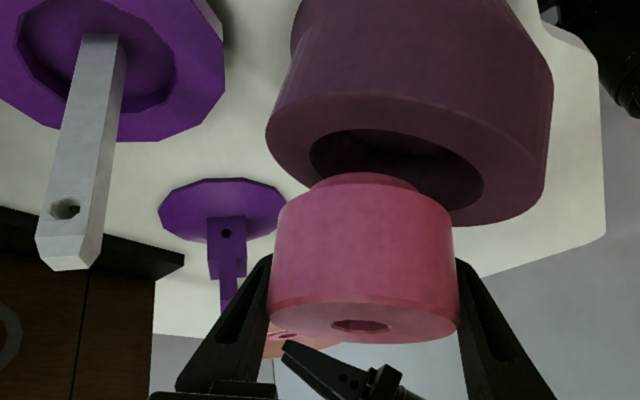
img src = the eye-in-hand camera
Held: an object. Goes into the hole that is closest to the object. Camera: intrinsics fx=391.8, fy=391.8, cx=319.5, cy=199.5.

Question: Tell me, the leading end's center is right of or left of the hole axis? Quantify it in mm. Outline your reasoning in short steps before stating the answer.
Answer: Leading end at [363, 203], hole at [391, 177]
Gap along the axis ≈ 11.3 mm
Pushed straight in, it lands at [369, 181]
Its miss has a component of 20.8 px left
Scale that way ≈ 2.19 px/mm
Offset = 20.8 / 2.19 = 9.5 mm
Answer: 9.5 mm left
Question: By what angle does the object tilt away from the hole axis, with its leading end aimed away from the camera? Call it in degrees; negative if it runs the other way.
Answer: 10
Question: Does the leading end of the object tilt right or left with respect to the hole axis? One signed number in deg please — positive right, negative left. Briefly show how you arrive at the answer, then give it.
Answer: Leading end at [363, 203]
50 mm back along its center line: [360, 311]
If it were straight, that would be at [334, 310]
The difference has a component of 25.9 px right
At about 2.44 px/mm, that's 25.9 / 2.44 = 10.6 mm
Its rear end leans asin(10.6 / 50) = 12° that way, so its leading end points left
Answer: -12
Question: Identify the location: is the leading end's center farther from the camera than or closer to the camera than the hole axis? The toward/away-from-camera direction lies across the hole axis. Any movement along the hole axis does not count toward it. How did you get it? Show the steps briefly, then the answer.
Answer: Leading end at [363, 203], hole at [391, 177]
Gap along the axis ≈ 11.3 mm
Pushed straight in, it lands at [369, 181]
Its miss has a component of 9.7 px farther from the camera
Scale that way ≈ 0.89 px/mm
Offset = 9.7 / 0.89 = 10.9 mm
Answer: farther
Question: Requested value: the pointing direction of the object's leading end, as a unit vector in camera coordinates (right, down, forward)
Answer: [0.07, -0.87, 0.49]
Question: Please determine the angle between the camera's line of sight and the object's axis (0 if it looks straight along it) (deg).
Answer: 61
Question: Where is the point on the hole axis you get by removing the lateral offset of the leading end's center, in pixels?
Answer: [385, 200]
